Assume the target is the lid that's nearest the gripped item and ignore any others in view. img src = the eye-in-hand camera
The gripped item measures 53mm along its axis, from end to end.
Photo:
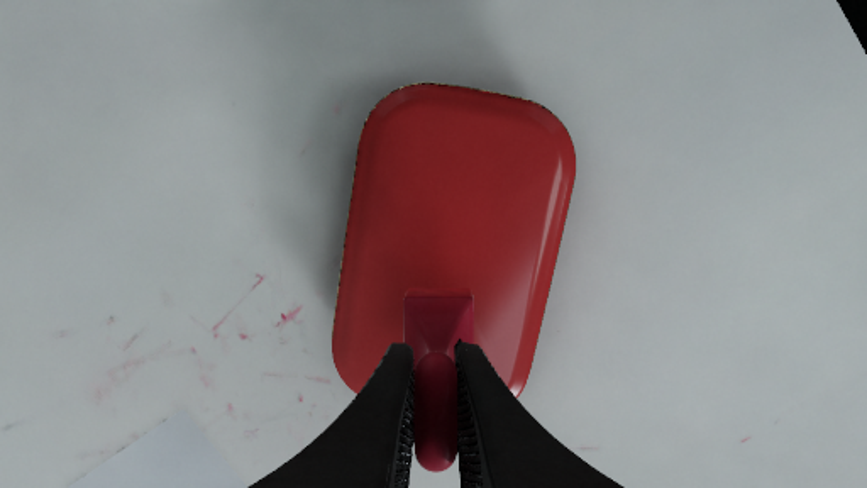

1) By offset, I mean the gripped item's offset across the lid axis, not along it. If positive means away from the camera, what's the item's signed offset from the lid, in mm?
+21.0 mm
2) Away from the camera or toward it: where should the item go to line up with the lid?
Toward it
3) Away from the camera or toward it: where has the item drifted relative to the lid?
Away from it
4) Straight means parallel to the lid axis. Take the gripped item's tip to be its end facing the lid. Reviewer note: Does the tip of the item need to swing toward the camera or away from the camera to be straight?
The tip needs to swing 5° toward the camera.
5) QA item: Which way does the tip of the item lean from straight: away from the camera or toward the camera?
The tip leans 5° away from the camera.
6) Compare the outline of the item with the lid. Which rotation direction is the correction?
Clockwise
